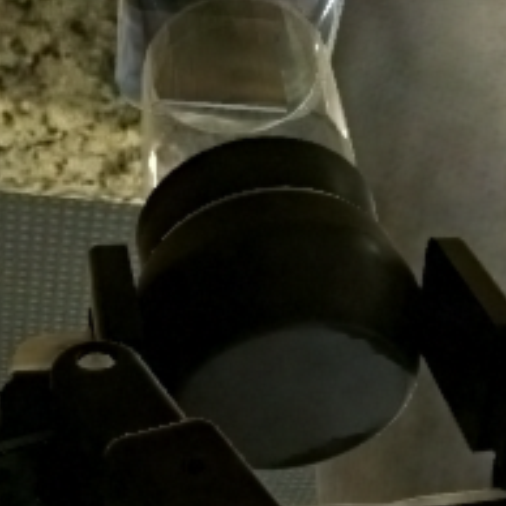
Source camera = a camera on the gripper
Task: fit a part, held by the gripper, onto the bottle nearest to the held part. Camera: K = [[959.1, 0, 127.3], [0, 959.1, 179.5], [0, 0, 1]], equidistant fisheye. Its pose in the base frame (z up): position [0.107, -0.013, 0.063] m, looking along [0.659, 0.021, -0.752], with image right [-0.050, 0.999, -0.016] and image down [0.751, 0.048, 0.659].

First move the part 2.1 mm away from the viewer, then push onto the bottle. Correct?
Not yet. That move goes the wrong way. Swing the part's rear end 4° to the left, pivoting on its leading end. Move the part 2.1 mm toward the viewer. Then slide it straight on.
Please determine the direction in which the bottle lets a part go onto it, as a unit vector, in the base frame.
[0.00, 0.00, -1.00]
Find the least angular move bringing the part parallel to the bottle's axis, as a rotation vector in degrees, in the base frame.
[3, 2, 0]
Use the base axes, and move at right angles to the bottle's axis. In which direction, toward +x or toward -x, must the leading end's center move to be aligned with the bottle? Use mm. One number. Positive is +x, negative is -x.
-2.1
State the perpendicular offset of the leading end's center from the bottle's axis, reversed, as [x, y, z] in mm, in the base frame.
[-2.1, -0.6, 0.0]
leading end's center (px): (256, 232)
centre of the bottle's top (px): (250, 186)
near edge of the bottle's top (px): (239, 102)
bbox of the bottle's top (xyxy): [146, 102, 354, 259]
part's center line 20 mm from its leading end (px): (271, 306)
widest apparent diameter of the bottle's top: 210 px
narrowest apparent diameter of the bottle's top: 156 px
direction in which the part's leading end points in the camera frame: [-0.04, -0.63, 0.77]
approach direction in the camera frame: [0.02, -0.66, 0.75]
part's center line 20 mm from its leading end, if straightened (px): (265, 308)
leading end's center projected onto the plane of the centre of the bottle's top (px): (252, 194)
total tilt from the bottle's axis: 4°
